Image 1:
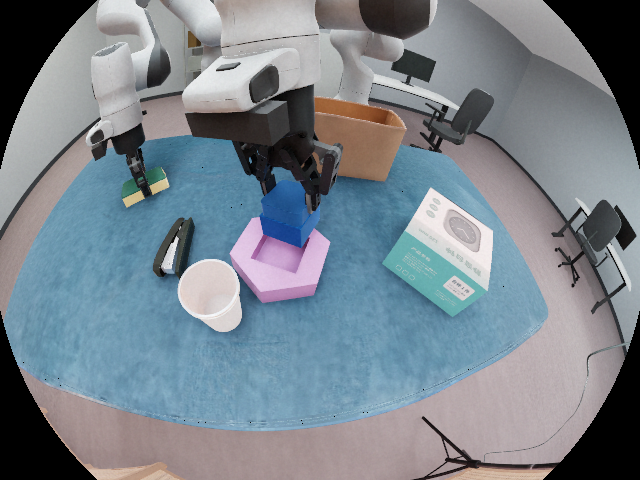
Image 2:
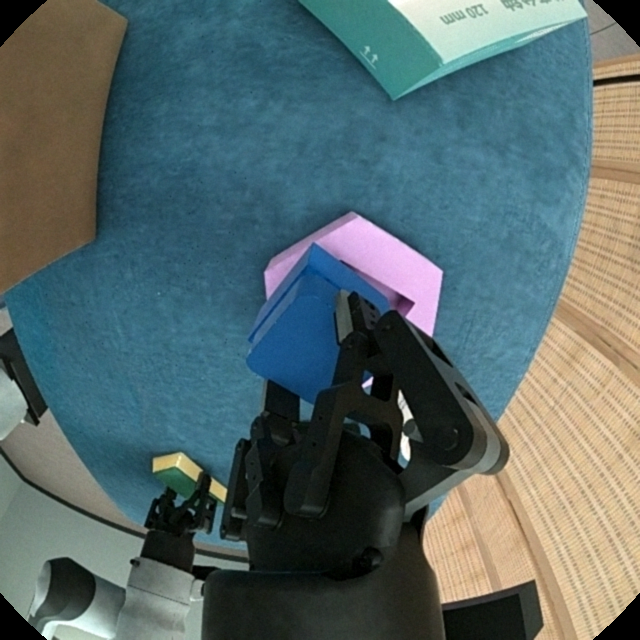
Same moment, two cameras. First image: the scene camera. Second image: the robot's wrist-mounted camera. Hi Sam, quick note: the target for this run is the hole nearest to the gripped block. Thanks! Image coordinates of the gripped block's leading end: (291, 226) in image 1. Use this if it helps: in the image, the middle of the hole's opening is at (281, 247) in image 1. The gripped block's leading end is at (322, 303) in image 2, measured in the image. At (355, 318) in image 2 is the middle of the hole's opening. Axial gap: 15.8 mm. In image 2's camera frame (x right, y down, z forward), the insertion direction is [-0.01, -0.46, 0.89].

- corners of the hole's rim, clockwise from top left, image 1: (269, 224), (310, 237), (295, 273), (250, 258)
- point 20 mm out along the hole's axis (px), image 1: (281, 239)
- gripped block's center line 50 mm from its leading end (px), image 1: (289, 201)
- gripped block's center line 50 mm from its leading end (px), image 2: (318, 348)
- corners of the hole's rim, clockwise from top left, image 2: (339, 258), (415, 302), (367, 367), (294, 334)
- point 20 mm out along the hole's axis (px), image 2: (358, 331)
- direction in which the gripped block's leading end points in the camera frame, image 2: [0.06, -0.55, 0.83]
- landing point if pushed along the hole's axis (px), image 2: (322, 295)
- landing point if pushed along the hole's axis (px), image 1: (291, 233)
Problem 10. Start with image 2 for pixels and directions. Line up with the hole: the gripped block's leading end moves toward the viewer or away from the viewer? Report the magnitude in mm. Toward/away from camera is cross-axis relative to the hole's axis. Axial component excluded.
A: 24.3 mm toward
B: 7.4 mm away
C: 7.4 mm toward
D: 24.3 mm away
D
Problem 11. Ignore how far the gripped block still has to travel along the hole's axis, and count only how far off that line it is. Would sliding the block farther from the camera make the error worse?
No
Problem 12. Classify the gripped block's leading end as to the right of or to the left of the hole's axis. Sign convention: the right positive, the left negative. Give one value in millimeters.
-22.1
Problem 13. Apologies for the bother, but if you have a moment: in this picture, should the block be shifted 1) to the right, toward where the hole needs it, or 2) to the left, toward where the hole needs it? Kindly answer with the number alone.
1
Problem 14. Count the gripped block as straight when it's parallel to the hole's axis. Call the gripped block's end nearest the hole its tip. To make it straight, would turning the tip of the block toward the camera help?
No
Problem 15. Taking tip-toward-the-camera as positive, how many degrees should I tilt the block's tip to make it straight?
-5 degrees
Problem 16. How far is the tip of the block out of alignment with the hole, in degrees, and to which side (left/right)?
5 degrees, right
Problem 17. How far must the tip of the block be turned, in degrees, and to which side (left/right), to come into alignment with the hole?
5 degrees, left
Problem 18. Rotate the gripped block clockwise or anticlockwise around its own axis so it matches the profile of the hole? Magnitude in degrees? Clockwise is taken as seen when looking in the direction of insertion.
anticlockwise, 8°
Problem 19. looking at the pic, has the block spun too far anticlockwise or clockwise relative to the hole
clockwise
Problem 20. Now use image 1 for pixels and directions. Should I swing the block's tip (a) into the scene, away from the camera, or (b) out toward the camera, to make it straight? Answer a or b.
a
